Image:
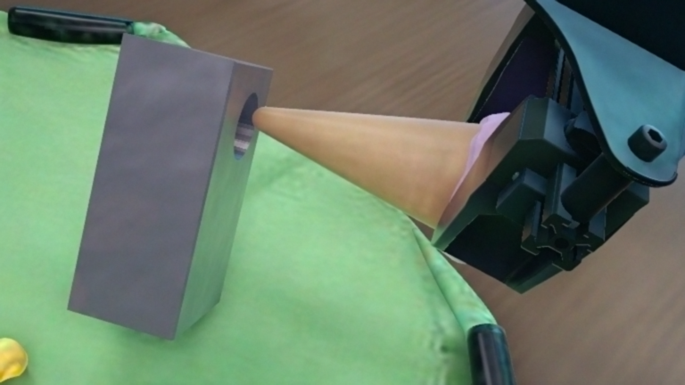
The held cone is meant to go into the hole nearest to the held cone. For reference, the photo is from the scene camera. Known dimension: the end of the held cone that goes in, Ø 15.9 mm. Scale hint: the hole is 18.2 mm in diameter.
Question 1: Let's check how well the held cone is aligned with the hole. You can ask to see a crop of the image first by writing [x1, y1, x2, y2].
[170, 0, 470, 300]
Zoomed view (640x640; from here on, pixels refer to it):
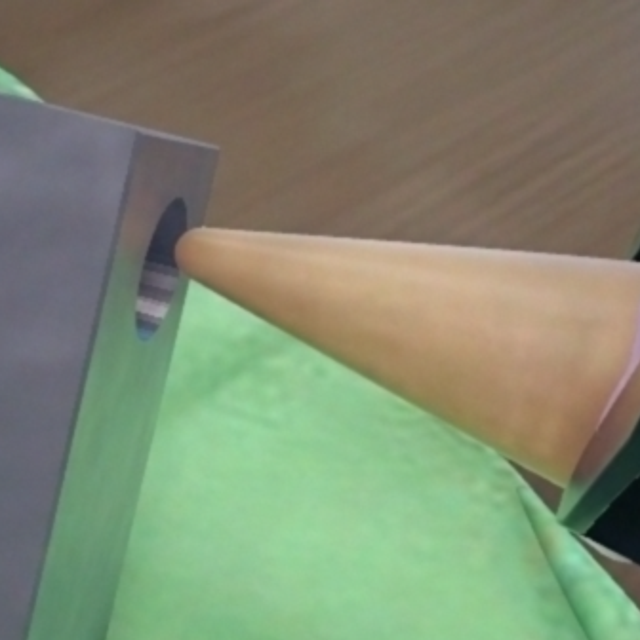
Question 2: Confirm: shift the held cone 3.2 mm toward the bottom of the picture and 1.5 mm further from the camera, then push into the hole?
Not yet. Tilt the held cone's rear end 2.6° toward the top of the picture and 2.1° nearer to the camera, pivoting on its leading end. Then make that move, and push it straight in.
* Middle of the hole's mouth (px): [162, 269]
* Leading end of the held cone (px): [176, 246]
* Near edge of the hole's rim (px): [143, 265]
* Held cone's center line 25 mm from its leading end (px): [372, 307]
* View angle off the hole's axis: 75.7°
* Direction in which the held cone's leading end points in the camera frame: [-0.95, -0.30, 0.07]
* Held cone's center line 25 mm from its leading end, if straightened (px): [374, 298]
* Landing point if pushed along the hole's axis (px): [165, 243]
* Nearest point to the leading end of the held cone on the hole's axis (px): [172, 272]
